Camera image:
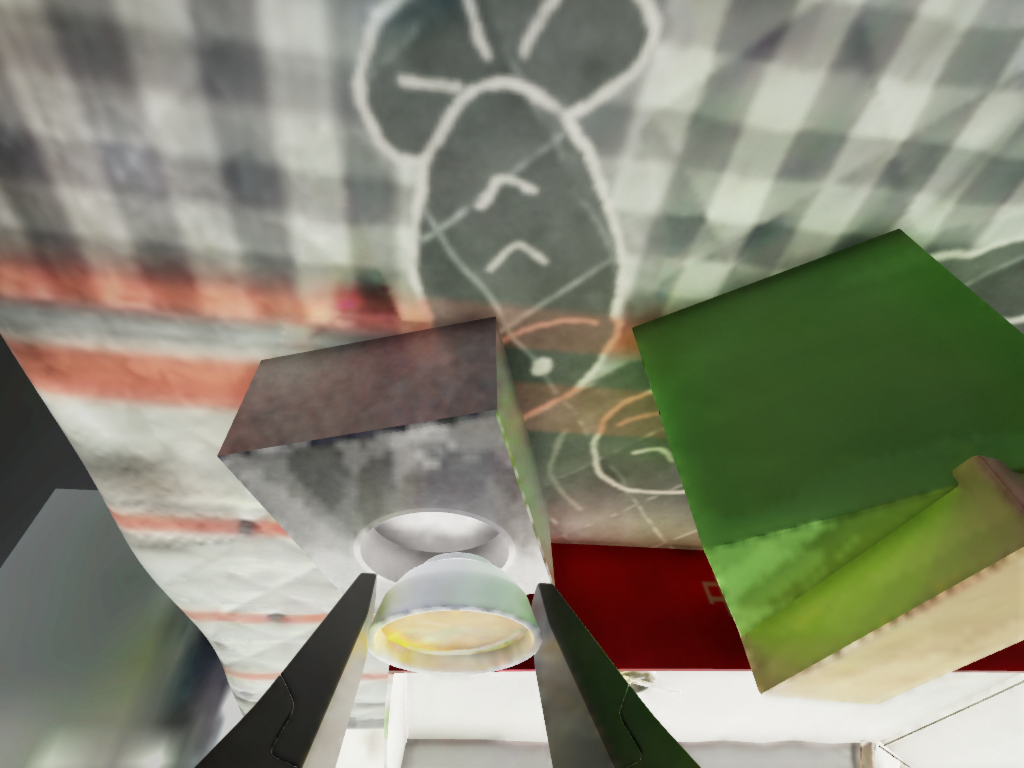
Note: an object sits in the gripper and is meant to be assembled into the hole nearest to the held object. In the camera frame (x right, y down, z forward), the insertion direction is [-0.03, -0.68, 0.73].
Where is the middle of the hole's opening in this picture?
(435,553)
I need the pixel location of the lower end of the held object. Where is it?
(457,569)
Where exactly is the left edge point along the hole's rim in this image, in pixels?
(360,551)
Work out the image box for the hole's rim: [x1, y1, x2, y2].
[360, 512, 509, 588]
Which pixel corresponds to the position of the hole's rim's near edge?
(436,512)
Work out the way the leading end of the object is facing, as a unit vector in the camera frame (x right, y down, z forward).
[-0.03, -0.70, 0.72]
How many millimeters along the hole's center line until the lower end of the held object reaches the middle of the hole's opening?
3.3 mm
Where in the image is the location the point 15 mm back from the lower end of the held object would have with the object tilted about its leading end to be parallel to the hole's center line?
(455,627)
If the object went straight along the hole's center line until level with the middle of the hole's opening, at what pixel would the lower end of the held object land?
(458,558)
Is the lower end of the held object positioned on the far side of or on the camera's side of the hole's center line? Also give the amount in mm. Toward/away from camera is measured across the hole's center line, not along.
far side, 2.0 mm
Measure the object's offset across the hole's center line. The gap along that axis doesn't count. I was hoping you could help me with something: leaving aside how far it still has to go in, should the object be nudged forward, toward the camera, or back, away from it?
forward
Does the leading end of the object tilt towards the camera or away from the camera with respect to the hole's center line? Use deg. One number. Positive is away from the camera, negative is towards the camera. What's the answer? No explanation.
-1
